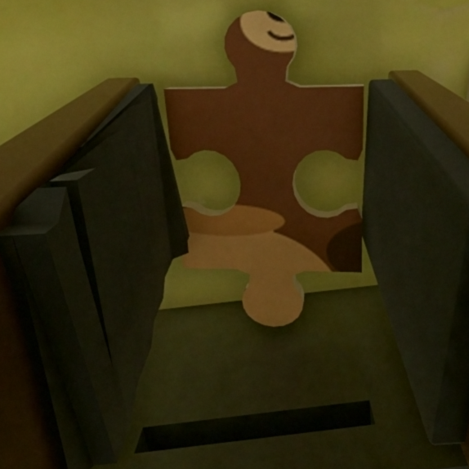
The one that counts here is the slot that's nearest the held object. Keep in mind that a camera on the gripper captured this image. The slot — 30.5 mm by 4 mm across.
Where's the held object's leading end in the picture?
x=274, y=322

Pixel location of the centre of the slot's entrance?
x=256, y=425

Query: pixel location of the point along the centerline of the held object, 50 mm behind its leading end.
x=259, y=10

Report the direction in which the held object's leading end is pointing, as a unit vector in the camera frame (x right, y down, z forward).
[0.03, 0.96, 0.27]

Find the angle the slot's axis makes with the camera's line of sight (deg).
44.4°

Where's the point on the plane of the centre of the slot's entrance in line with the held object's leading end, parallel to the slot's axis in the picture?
x=275, y=330

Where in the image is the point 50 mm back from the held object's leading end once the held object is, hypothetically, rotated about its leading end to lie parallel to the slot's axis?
x=234, y=12

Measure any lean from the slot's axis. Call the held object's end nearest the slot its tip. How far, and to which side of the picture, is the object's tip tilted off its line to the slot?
4.0° to the left

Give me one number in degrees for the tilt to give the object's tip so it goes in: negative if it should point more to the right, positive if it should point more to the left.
-4.0°

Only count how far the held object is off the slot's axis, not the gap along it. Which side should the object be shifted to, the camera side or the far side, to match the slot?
The camera side, 19 mm.

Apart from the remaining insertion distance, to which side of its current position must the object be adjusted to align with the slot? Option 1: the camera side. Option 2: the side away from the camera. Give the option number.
1

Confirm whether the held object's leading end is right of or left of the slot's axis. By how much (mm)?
right, 5 mm

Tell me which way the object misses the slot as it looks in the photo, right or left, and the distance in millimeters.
Right, 5 millimeters

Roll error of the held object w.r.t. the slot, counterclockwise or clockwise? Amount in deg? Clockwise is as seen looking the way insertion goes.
clockwise, 8.8°

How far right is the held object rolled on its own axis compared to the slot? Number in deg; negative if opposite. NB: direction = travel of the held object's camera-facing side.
-8.8

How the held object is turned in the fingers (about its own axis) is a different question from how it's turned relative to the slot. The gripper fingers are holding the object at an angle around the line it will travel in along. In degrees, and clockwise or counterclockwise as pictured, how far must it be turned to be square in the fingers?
9.4 degrees, counterclockwise

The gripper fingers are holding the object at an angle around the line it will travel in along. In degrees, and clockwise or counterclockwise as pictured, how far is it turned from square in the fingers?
9.4 degrees, clockwise
